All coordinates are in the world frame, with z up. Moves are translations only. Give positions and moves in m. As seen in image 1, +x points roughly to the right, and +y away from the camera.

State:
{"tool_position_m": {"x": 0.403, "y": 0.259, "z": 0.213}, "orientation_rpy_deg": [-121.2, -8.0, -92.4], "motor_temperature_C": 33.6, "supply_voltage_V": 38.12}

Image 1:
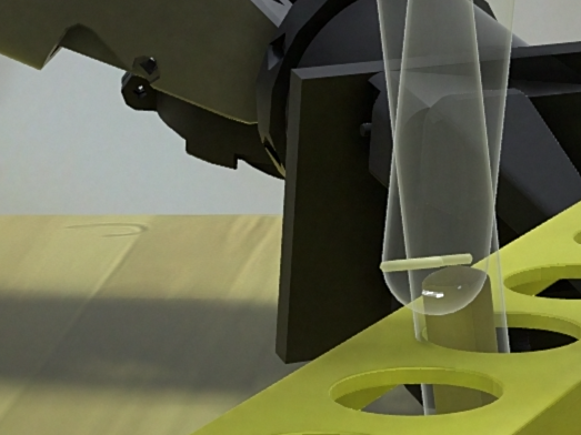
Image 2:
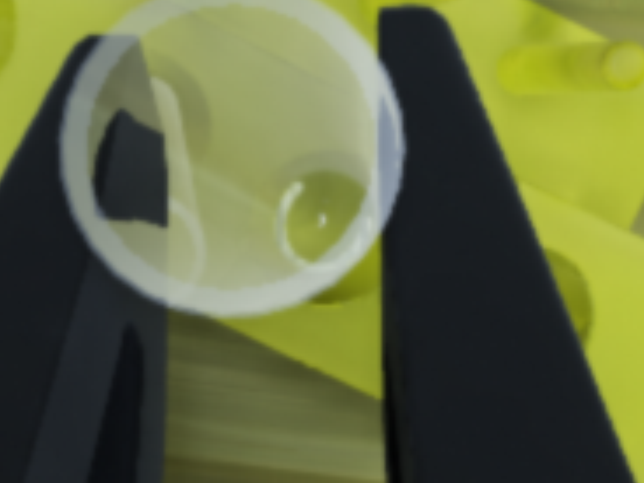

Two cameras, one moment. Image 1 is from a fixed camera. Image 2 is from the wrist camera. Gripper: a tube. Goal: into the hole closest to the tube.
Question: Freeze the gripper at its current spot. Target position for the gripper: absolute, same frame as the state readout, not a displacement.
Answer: {"x": 0.403, "y": 0.259, "z": 0.213}
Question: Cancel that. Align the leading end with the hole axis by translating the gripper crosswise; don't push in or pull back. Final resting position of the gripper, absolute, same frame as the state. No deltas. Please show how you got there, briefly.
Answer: Now at {"x": 0.403, "y": 0.259, "z": 0.213}
Move by {"x": -0.002, "y": -0.002, "z": 0.000}
x: 0.403 - 0.002 = 0.401
y: 0.259 - 0.002 = 0.257
z: 0.213 + 0.000 = 0.213
Answer: {"x": 0.401, "y": 0.257, "z": 0.213}
